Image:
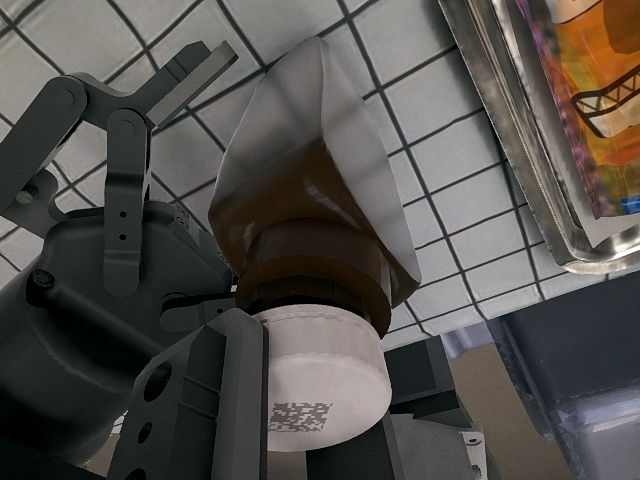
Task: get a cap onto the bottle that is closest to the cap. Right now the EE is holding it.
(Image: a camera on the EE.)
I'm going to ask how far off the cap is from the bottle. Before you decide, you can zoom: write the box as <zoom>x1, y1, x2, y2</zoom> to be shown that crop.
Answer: <zoom>190, 180, 450, 440</zoom>
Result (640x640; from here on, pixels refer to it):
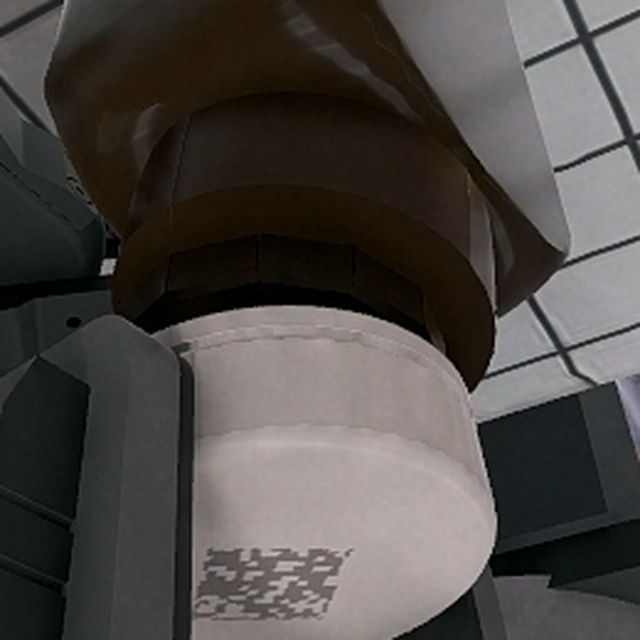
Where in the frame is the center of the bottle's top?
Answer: (275, 391)
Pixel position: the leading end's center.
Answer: (269, 442)
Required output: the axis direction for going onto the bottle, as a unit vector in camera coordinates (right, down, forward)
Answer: [0.00, -0.62, 0.78]
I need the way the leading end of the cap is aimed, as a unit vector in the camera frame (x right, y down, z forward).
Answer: [-0.11, -0.63, 0.77]
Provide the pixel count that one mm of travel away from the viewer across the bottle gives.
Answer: 6.5
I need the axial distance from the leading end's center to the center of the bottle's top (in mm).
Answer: 4.1 mm
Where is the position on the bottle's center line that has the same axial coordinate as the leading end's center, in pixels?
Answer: (273, 427)
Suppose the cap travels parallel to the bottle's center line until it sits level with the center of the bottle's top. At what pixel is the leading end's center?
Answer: (271, 406)
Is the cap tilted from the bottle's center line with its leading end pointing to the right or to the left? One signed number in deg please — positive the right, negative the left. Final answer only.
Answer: -6
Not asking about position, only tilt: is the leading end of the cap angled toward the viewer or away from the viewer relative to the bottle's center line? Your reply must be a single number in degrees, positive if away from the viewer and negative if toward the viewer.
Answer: 0
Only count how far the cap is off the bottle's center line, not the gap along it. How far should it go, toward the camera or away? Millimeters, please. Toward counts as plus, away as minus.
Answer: +2.4 mm
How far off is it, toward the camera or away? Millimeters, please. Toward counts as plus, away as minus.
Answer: -2.4 mm
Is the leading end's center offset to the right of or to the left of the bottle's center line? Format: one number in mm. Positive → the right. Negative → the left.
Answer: -0.3
